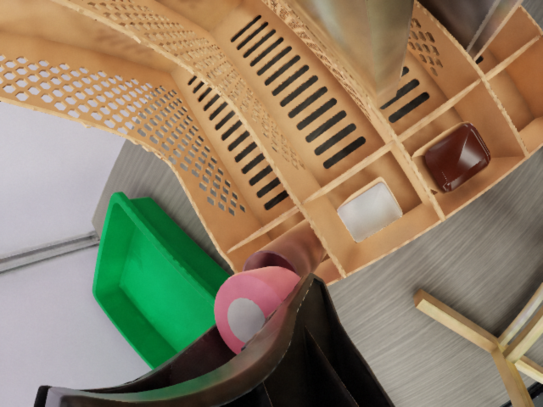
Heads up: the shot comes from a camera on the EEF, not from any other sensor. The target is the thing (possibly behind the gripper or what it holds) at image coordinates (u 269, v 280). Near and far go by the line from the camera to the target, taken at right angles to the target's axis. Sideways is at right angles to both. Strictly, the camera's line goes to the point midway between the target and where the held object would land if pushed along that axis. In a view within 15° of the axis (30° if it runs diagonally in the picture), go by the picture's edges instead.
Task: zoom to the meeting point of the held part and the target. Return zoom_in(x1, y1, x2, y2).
zoom_in(190, 180, 390, 380)
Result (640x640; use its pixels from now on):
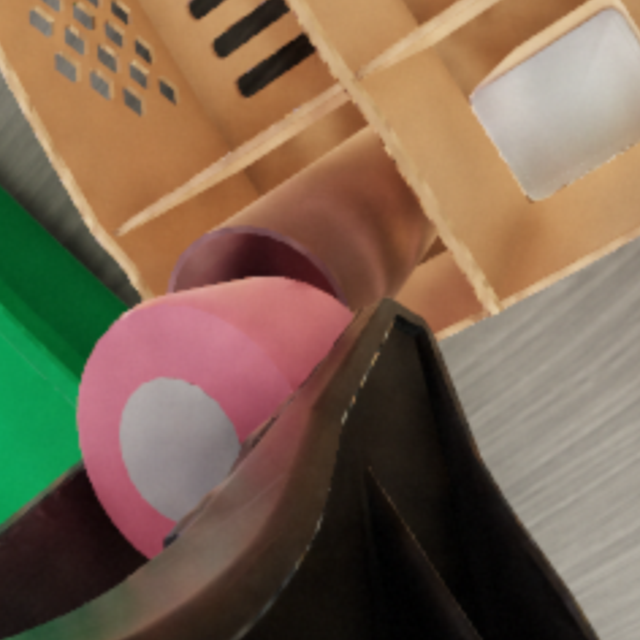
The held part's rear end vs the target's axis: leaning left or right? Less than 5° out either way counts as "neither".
left
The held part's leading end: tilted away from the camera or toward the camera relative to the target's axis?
away
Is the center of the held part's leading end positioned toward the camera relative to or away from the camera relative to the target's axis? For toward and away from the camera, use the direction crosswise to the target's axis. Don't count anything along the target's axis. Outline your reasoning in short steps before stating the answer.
Leading end at [276, 410], target at [255, 322]
Gap along the axis ≈ 32.8 mm
Pushed straight on, it lands at [340, 329]
Its miss has a component of 50.6 px toward the camera
Scale that way ≈ 4.24 px/mm
Offset = 50.6 / 4.24 = 11.9 mm
Answer: toward
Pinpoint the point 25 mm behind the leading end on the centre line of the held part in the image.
[178, 453]
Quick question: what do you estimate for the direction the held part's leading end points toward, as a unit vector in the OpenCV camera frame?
[0.55, 0.08, 0.83]
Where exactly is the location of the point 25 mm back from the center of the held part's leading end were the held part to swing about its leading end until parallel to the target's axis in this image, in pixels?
[206, 493]
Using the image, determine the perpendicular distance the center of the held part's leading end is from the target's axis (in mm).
18.1 mm
